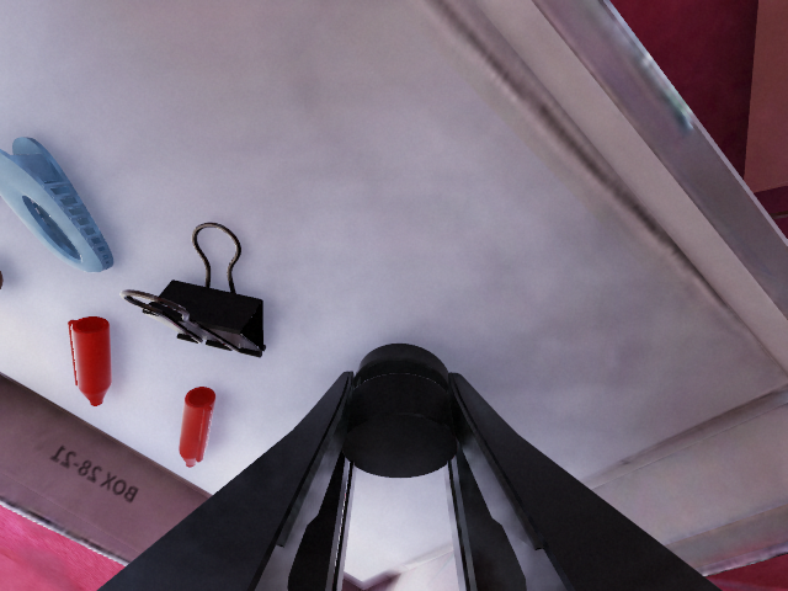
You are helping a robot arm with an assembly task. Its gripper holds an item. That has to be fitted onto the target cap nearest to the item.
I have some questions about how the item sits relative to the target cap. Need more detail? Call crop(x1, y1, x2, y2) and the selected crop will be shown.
crop(280, 280, 490, 490)
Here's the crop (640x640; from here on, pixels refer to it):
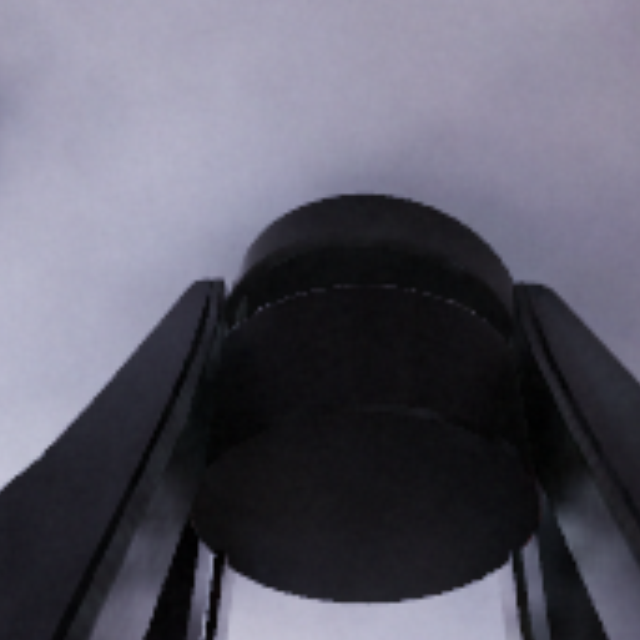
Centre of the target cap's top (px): (368, 360)
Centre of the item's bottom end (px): (363, 390)
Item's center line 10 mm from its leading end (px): (365, 485)
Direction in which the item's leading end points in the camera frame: [0.00, -0.56, 0.83]
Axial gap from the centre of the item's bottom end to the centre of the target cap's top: 3.9 mm
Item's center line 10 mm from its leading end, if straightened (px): (350, 474)
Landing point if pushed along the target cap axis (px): (368, 362)
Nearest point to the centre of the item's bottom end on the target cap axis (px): (363, 388)

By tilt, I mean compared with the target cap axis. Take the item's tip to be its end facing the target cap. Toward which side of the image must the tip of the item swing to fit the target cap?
Right

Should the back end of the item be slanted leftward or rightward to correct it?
It should be slanted leftward.

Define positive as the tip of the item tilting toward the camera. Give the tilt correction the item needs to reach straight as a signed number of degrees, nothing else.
-8

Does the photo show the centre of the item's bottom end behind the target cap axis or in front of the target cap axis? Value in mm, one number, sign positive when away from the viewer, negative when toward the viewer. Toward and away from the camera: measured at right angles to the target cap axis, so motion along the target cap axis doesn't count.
0.3

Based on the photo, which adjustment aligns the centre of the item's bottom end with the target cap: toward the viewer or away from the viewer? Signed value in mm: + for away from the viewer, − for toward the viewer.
-0.3
